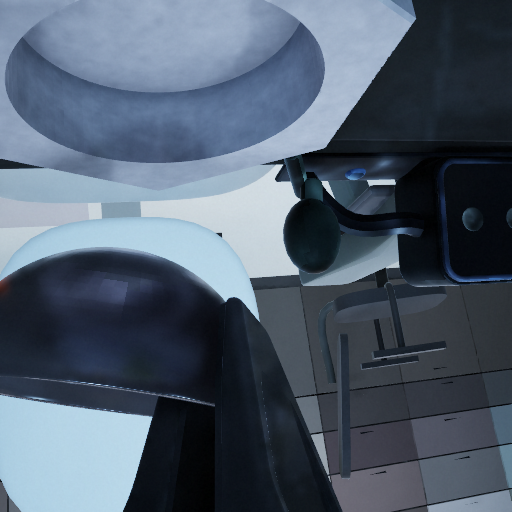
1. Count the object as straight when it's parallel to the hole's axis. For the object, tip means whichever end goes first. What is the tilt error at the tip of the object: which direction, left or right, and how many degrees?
Right, 14°
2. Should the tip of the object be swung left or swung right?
It should be swung left.
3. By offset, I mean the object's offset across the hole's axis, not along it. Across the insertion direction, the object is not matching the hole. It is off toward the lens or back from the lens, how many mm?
Back from the lens, 22.4 mm.
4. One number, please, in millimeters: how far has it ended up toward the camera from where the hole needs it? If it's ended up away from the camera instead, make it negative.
-22.4 mm
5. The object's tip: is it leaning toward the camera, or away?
away
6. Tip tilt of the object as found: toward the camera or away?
As found, the tip is tilted 2° away from the camera.
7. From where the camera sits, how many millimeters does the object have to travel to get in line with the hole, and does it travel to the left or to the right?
8.8 mm, to the right
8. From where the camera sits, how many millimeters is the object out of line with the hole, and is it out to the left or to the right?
8.8 mm, to the left
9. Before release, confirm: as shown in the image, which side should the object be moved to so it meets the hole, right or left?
Right
